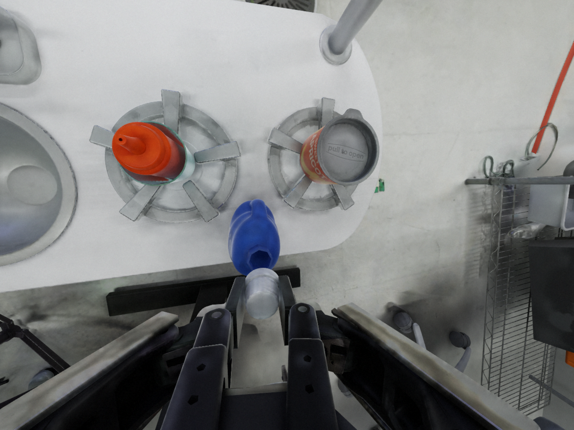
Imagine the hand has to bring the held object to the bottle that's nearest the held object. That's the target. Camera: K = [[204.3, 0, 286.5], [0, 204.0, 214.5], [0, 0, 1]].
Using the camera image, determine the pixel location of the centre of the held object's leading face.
(262, 283)
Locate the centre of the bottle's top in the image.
(260, 260)
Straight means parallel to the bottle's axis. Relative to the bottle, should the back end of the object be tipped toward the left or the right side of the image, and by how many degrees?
Toward the right side, 8 degrees
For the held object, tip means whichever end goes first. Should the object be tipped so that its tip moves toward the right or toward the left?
Its tip should move toward the left.
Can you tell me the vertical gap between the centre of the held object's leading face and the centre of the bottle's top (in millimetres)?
15.8 mm
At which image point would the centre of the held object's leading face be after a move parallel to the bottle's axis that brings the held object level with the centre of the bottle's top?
(259, 274)
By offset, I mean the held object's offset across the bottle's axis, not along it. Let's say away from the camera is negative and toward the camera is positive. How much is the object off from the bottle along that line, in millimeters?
-10.3 mm
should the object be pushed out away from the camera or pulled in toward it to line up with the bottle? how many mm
pulled in toward the camera, 10.3 mm
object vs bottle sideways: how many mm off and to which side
3.2 mm, left
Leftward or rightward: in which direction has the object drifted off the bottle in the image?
Leftward
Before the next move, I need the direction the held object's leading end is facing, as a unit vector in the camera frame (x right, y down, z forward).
[-0.11, -0.21, 0.97]
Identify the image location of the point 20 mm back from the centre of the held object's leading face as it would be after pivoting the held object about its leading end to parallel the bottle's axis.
(266, 299)
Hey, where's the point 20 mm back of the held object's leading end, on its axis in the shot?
(262, 302)
